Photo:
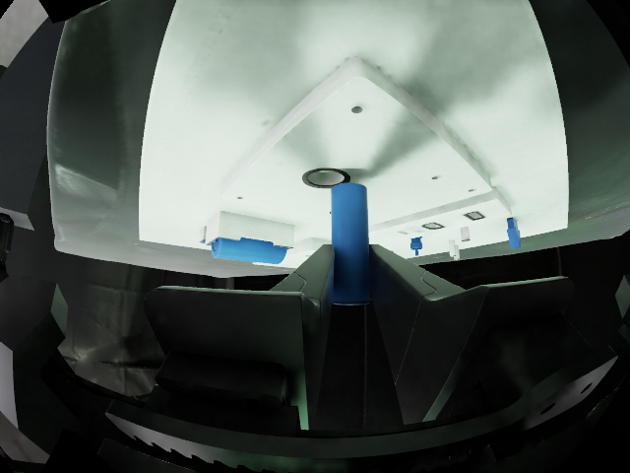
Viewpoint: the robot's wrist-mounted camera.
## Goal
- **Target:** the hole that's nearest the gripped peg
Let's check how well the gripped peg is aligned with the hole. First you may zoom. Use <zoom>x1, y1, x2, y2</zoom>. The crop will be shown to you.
<zoom>240, 140, 460, 360</zoom>
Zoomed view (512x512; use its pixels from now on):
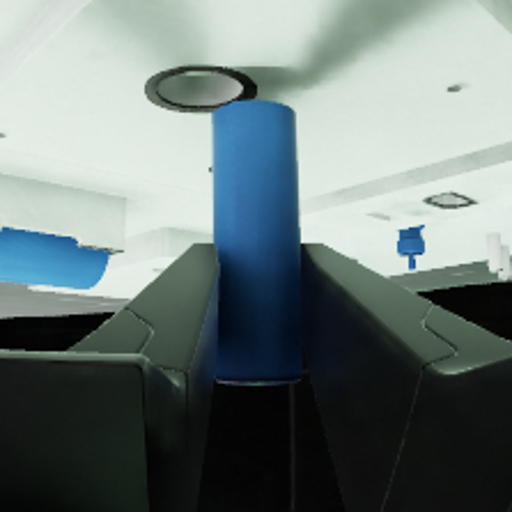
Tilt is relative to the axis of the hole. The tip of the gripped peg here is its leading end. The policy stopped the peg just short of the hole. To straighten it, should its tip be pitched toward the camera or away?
Its tip should be pitched away from the camera.
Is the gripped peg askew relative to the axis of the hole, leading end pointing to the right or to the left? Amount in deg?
0 degrees
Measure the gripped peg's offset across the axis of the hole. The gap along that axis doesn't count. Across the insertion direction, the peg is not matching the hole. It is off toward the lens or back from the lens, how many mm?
Toward the lens, 3 mm.
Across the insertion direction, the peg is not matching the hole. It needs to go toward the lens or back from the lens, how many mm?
Back from the lens, 3 mm.
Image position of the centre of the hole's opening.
(199, 91)
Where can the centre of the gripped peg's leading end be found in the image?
(253, 113)
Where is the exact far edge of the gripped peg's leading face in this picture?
(252, 126)
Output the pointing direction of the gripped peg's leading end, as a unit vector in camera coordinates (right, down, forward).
[0.00, -0.99, 0.15]
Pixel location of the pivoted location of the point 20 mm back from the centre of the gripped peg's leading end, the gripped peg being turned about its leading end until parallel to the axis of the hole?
(257, 216)
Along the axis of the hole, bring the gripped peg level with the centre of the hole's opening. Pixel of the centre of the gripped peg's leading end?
(252, 84)
